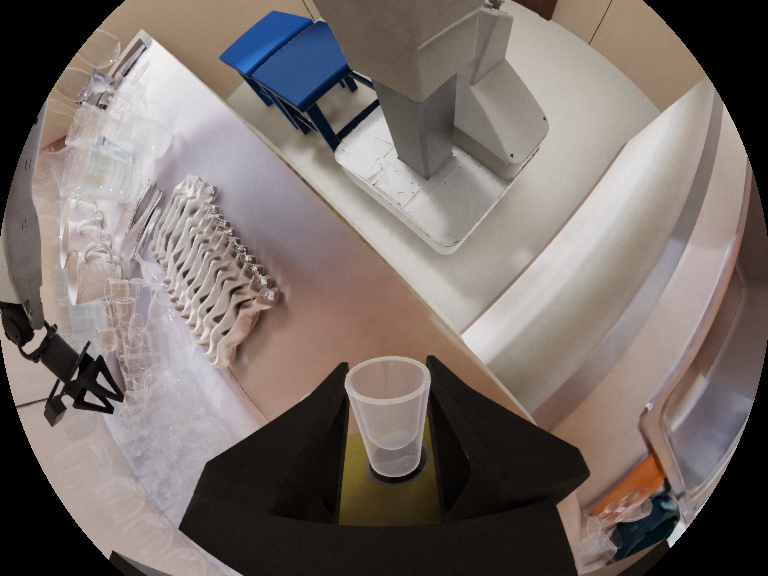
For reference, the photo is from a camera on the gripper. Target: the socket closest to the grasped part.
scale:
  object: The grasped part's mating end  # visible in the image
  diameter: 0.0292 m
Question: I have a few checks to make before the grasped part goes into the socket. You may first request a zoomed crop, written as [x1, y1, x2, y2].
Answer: [300, 370, 480, 550]
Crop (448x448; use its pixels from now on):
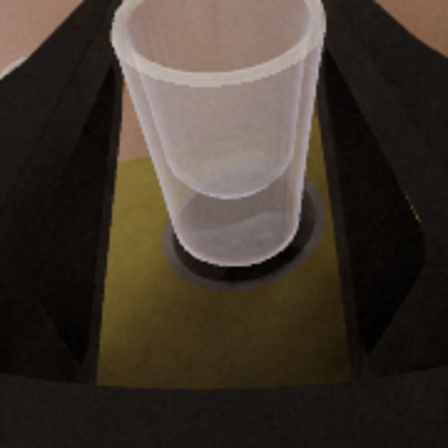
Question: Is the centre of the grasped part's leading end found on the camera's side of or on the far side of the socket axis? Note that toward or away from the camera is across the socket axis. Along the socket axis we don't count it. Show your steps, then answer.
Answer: Leading end at (236, 221), socket at (242, 224)
Gap along the axis ≈ 5.7 mm
Pushed straight in, it lands at (243, 237)
Its miss has a component of 12.5 px towards the camera
Scale that way ≈ 3.55 px/mm
Offset = 12.5 / 3.55 = 3.5 mm
=> camera's side
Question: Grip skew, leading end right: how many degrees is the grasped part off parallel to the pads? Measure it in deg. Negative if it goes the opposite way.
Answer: 4
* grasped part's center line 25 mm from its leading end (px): (228, 134)
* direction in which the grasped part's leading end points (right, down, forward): [0.08, 0.97, 0.23]
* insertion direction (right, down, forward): [0.27, 0.93, 0.24]
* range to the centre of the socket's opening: 14.6 cm
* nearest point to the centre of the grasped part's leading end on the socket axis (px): (236, 208)
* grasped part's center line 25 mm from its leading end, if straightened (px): (200, 139)
